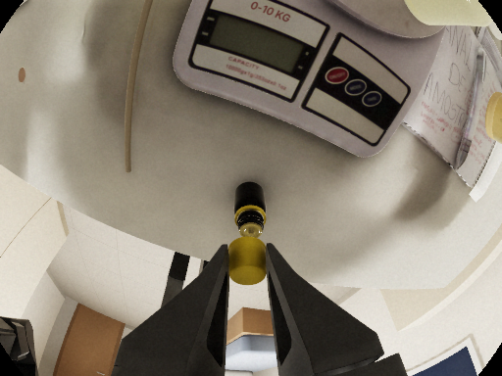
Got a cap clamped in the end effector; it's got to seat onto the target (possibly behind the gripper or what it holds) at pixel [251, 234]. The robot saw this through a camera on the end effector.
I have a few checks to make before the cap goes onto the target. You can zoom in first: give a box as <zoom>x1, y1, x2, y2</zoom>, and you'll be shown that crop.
<zoom>180, 200, 290, 310</zoom>
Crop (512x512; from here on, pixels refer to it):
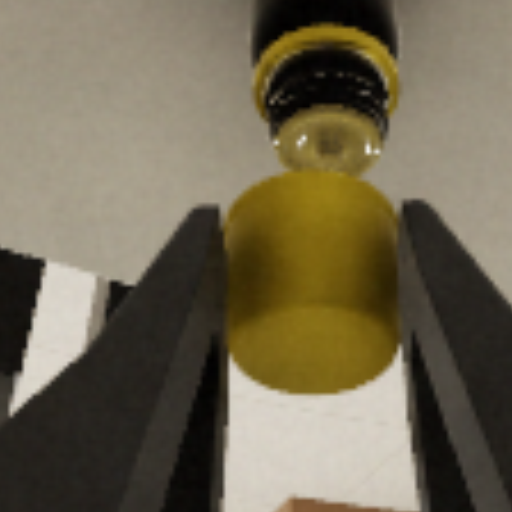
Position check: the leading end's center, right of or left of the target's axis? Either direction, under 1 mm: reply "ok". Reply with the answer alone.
Left
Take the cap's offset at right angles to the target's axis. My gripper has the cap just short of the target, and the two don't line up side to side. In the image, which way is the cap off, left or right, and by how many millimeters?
Left, 2.6 mm
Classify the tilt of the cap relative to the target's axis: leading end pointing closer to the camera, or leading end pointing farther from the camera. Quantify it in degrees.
3.0° farther
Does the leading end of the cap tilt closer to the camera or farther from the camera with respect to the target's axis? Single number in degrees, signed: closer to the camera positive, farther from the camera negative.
-3.0
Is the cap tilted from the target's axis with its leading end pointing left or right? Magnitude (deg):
0.1° right
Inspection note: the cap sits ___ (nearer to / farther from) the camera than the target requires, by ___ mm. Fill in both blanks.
Nearer to, 6.7 mm
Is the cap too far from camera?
No
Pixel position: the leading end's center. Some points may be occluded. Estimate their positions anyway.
(311, 231)
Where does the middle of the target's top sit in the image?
(329, 162)
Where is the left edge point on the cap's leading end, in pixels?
(223, 233)
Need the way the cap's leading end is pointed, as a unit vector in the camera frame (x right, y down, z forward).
[-0.03, -0.49, 0.87]
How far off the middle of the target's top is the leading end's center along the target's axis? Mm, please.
18.7 mm
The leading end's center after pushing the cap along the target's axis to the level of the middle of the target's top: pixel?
(309, 129)
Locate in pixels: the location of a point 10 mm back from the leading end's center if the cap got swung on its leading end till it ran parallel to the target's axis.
(313, 295)
